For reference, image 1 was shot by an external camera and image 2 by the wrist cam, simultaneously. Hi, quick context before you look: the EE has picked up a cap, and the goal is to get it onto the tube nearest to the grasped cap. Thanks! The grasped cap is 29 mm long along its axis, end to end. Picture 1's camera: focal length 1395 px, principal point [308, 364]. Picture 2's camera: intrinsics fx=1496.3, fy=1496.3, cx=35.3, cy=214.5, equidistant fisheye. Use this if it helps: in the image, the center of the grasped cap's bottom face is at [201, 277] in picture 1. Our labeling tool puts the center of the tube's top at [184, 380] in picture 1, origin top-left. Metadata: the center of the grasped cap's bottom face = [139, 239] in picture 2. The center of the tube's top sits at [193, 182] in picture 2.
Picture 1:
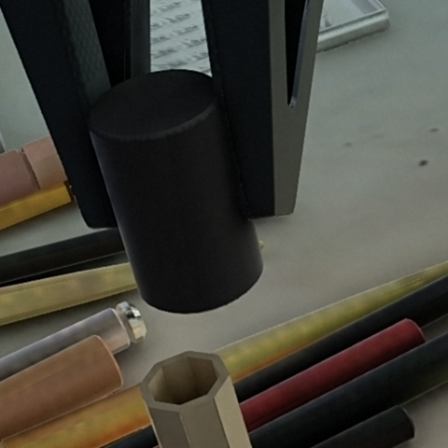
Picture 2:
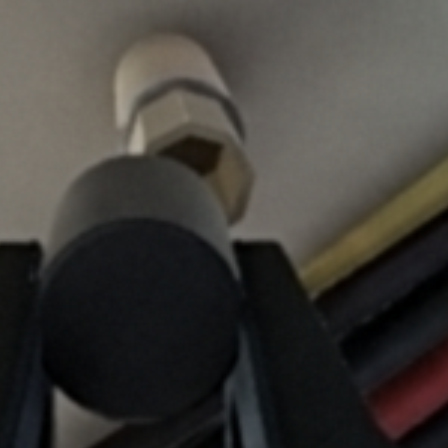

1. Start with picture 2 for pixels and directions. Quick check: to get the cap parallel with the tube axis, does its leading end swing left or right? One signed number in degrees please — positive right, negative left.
-1
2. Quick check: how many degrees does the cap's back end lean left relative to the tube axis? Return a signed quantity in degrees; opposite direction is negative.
+1
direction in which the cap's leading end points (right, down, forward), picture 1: [0.17, 0.76, 0.62]
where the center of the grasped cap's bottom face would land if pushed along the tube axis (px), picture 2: [135, 202]
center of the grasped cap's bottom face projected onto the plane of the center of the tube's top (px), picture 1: [228, 367]
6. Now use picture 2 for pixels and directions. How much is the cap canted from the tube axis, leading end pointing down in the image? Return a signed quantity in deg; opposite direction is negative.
0
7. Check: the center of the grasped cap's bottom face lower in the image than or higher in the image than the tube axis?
lower
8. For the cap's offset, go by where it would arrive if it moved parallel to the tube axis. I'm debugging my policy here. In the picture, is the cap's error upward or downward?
Downward
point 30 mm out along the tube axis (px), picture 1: [130, 217]
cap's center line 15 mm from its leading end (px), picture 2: [138, 279]
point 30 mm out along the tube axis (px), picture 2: [211, 249]
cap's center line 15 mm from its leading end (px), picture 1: [178, 190]
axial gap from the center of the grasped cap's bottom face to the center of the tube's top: 17.2 mm
